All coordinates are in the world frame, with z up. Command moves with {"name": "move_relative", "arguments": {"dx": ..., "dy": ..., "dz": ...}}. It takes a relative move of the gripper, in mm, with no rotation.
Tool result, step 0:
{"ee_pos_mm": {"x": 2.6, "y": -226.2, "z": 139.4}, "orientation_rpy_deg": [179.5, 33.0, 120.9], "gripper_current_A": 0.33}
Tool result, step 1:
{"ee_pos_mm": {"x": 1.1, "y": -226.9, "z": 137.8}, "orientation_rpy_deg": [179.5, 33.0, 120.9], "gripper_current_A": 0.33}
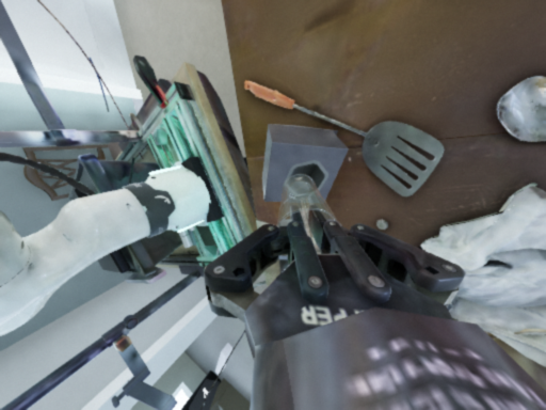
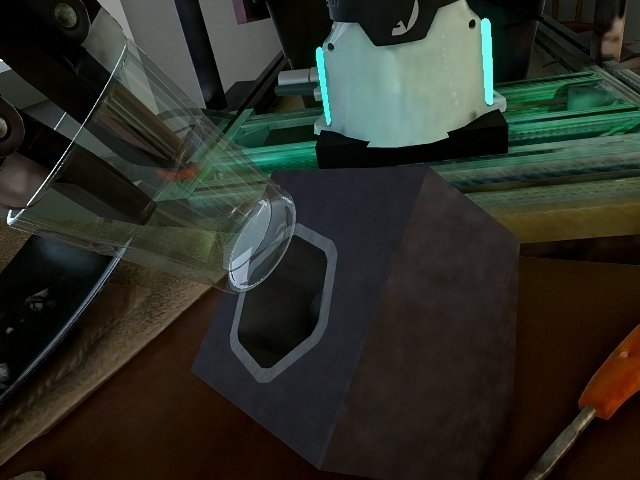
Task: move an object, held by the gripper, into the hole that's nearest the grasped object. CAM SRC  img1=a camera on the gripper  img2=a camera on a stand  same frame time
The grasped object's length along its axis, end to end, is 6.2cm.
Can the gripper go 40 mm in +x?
{"name": "move_relative", "arguments": {"dx": 40.0, "dy": 0.0, "dz": 0.0}}
